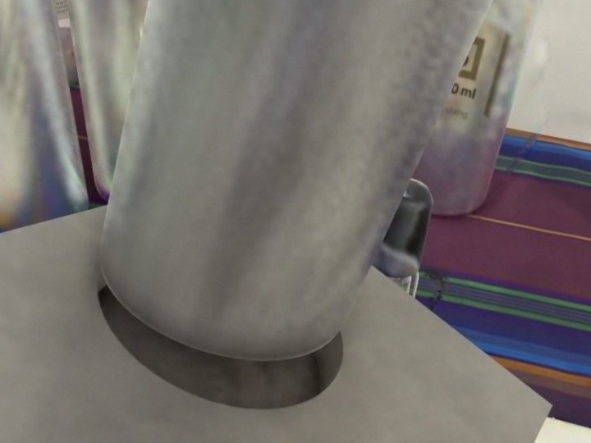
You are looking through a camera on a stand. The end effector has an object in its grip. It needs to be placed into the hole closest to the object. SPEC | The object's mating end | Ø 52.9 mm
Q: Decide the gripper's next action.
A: Tilt the object's tail end 5.9° right and 3.0° towards the camera, pivoting on its leading end. Shift the object 0.003 m right and 0.004 m towards the camera. Then guide it straight in.
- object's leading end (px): (227,280)
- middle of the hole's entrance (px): (228,307)
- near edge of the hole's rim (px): (189,393)
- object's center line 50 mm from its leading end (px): (301,49)
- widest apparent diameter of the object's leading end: 250 px
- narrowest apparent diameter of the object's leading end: 135 px
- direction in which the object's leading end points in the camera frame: [-0.33, 0.80, 0.50]
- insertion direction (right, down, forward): [-0.42, 0.73, 0.54]
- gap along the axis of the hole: 0.004 m
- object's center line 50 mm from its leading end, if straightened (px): (326,64)
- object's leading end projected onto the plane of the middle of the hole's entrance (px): (221,292)
